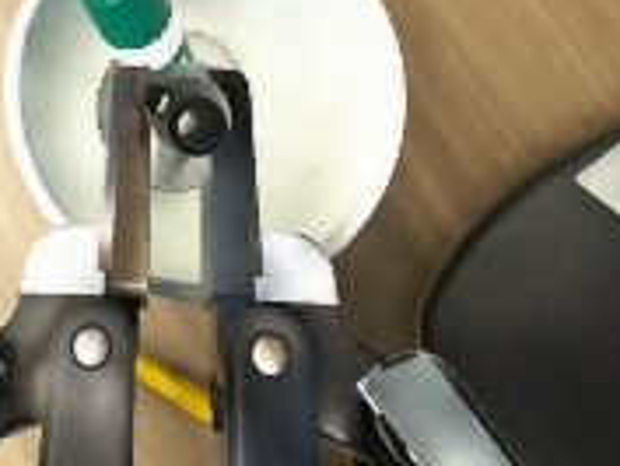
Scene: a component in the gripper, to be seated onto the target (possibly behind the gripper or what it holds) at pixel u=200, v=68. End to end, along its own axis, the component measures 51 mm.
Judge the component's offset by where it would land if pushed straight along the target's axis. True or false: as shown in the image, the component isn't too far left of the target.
False
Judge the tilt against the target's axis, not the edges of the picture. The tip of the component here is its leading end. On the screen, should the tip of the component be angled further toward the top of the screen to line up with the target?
No
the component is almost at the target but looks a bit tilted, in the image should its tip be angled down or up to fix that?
its tip should be angled down.
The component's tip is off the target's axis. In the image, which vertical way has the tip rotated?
Up
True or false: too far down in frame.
True
